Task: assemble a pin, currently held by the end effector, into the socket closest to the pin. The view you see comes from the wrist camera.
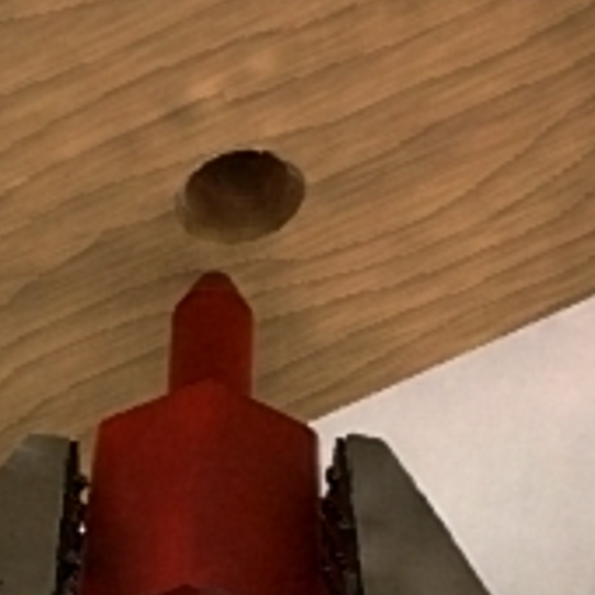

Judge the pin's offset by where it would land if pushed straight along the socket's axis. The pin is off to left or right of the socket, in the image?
Left
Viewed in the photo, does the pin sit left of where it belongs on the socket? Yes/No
Yes
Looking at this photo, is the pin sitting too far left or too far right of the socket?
It's sitting too far left.
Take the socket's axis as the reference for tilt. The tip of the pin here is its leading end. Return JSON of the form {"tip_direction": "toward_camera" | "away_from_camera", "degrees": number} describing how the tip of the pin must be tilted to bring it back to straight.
{"tip_direction": "toward_camera", "degrees": 11}
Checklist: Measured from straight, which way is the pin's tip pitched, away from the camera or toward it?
The tip is pitched 11° away from the camera.
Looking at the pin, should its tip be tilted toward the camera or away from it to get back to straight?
toward
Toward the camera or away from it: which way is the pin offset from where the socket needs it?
Away
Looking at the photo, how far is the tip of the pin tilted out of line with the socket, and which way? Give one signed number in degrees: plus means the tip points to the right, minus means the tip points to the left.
10°
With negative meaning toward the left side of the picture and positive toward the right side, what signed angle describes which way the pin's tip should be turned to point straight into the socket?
-10°
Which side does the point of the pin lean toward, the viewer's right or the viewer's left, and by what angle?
The viewer's right, 10°
